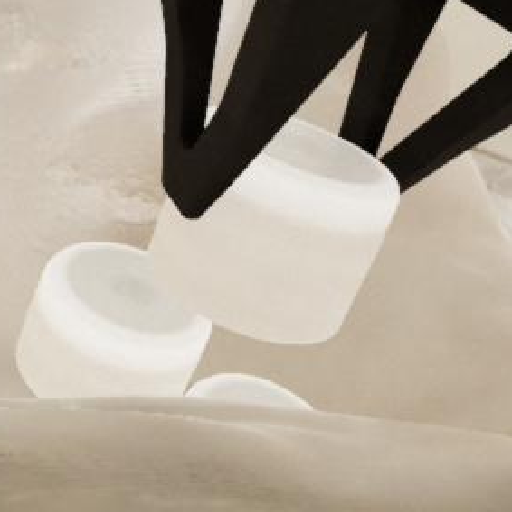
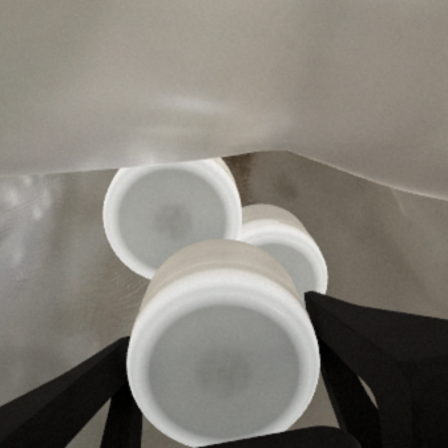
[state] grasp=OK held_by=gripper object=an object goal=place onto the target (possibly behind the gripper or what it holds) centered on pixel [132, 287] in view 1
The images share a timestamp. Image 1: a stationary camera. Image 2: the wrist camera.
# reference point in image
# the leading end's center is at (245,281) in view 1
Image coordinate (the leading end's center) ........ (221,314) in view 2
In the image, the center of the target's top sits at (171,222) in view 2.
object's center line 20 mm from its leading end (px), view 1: (272,215)
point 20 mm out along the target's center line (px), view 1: (154,231)
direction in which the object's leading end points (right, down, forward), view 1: [-0.31, 0.85, 0.43]
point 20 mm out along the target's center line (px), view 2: (167,239)
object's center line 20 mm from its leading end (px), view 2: (222,341)
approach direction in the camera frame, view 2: [-0.04, -0.36, 0.93]
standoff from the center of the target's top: 24 mm
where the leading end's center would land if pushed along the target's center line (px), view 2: (219,285)
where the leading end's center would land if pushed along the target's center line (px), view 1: (210,351)
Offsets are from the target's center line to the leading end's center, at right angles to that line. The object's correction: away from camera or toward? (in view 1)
Away from the camera.
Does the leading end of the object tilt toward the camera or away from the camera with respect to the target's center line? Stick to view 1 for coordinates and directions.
toward
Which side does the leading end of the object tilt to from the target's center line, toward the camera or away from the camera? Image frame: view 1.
toward
